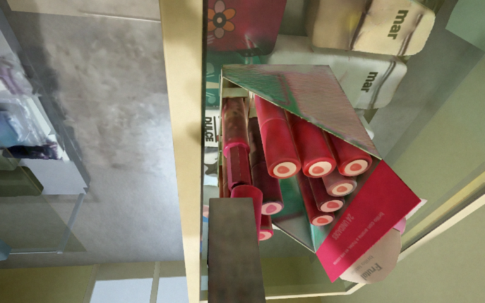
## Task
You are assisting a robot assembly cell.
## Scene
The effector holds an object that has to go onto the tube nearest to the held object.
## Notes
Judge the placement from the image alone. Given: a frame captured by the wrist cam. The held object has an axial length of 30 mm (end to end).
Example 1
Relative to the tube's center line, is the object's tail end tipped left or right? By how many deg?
11.6° left

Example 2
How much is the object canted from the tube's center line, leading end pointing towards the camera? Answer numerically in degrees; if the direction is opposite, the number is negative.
-1.0
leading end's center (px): (247, 193)
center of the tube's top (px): (239, 187)
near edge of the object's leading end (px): (246, 184)
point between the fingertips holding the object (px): (229, 215)
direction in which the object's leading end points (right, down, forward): [0.12, -0.73, 0.68]
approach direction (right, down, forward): [-0.08, -0.73, 0.68]
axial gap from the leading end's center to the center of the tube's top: 4.6 mm
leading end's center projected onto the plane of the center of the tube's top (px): (246, 186)
